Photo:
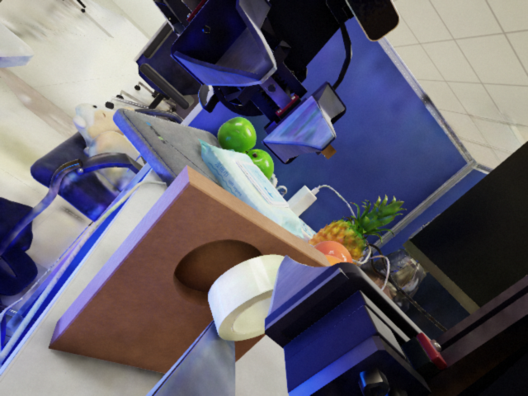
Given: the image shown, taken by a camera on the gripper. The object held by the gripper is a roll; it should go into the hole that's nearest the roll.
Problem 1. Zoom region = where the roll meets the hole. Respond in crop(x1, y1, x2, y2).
crop(110, 120, 340, 350)
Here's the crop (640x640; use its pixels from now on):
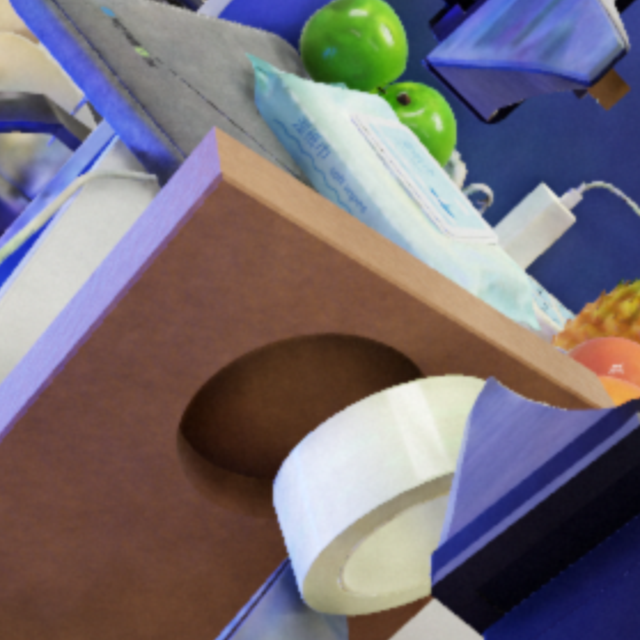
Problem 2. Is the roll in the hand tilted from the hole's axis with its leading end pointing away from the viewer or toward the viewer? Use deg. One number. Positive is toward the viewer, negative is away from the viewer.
13
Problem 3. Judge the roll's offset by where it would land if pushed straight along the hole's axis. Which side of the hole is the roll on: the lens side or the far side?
the lens side
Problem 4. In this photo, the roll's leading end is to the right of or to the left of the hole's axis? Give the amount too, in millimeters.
14 mm right
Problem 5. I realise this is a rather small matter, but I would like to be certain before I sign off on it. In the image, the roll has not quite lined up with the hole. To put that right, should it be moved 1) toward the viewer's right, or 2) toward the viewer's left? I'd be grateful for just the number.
2
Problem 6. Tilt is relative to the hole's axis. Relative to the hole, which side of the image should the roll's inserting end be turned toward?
Right
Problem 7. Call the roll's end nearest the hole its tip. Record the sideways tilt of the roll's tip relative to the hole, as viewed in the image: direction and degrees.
Left, 7°
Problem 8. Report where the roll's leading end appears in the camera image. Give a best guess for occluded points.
(394, 454)
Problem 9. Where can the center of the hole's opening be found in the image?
(310, 432)
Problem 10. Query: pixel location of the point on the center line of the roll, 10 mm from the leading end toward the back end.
(415, 501)
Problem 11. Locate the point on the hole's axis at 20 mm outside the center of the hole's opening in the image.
(327, 514)
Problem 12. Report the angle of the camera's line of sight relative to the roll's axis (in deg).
62
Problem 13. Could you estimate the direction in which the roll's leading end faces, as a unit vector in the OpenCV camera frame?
[-0.39, -0.66, 0.64]
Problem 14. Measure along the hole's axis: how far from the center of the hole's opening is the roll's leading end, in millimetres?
12 mm
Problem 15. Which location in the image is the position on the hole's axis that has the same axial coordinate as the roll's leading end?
(320, 480)
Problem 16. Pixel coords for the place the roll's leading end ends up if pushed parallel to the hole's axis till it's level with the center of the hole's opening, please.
(379, 408)
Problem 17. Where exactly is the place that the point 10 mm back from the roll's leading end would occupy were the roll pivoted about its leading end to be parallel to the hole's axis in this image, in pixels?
(407, 496)
